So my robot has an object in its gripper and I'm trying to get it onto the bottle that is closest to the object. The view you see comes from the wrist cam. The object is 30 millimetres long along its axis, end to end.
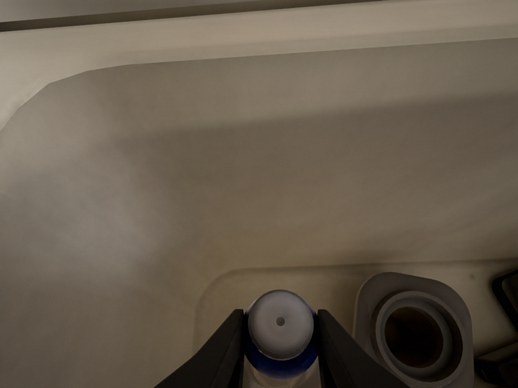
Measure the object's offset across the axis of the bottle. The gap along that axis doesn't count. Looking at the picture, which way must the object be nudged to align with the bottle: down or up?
Down
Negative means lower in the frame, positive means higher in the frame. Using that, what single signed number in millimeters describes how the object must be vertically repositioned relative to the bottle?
-9.8 mm
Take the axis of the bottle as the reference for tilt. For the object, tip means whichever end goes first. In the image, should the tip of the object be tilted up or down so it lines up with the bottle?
up
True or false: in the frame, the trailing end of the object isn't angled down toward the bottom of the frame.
True
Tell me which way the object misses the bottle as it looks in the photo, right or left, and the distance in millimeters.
Right, 1.7 millimeters
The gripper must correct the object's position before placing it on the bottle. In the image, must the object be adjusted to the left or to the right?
To the left
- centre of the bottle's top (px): (277, 362)
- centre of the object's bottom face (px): (280, 338)
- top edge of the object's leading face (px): (279, 300)
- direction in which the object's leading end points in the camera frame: [0.06, 0.53, 0.84]
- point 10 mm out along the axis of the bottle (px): (276, 364)
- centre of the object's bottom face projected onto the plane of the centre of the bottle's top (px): (280, 336)
